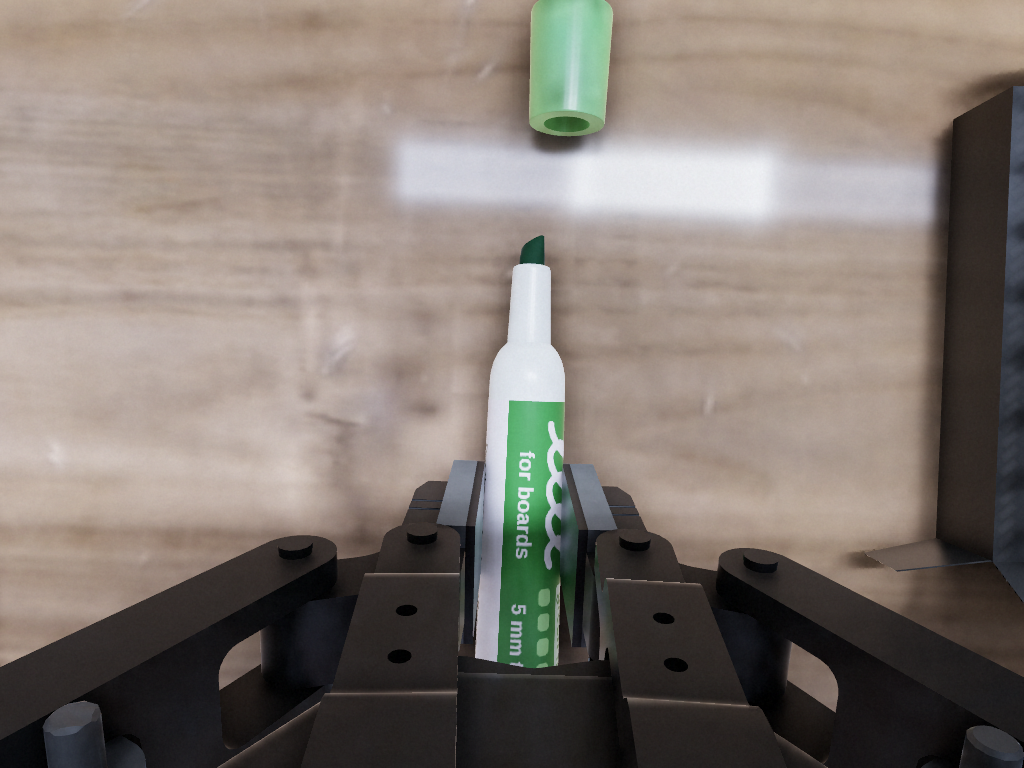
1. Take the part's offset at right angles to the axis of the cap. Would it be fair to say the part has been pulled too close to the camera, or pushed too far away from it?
pushed
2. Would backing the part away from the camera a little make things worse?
Yes
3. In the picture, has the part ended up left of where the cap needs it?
Yes
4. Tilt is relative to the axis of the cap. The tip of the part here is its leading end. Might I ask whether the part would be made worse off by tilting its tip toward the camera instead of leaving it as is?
No
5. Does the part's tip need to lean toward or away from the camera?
It needs to lean toward the camera.
